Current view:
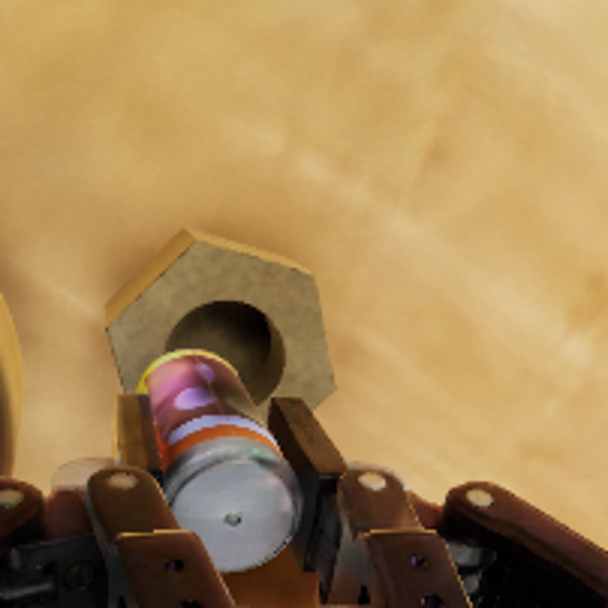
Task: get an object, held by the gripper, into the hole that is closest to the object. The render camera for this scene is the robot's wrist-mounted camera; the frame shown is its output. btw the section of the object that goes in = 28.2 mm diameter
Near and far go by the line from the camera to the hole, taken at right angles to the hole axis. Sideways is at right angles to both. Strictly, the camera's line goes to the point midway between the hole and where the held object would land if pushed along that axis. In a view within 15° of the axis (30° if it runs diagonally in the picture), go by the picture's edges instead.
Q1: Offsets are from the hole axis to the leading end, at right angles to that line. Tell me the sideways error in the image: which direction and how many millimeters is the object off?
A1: Left, 12.5 mm

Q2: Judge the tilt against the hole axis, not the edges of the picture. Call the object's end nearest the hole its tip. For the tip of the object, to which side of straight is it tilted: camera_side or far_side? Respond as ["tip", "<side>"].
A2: ["tip", "camera_side"]

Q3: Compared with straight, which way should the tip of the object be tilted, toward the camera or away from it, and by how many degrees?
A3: Away from the camera, 5.0°

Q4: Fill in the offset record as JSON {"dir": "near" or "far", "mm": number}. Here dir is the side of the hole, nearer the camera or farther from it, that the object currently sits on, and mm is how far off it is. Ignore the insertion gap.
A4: {"dir": "far", "mm": 4.5}
